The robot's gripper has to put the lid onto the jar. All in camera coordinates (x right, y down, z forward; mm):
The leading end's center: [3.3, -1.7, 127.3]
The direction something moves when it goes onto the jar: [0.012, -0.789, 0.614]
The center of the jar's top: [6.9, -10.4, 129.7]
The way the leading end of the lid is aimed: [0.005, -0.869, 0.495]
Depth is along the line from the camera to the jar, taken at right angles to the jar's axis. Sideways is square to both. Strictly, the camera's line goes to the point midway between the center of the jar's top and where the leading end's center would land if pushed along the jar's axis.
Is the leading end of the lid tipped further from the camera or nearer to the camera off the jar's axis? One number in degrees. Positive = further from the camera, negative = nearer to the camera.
-8
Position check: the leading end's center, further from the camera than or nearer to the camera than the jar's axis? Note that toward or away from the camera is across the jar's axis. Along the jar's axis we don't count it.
further
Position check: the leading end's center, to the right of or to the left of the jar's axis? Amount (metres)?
left, 0.0036 m
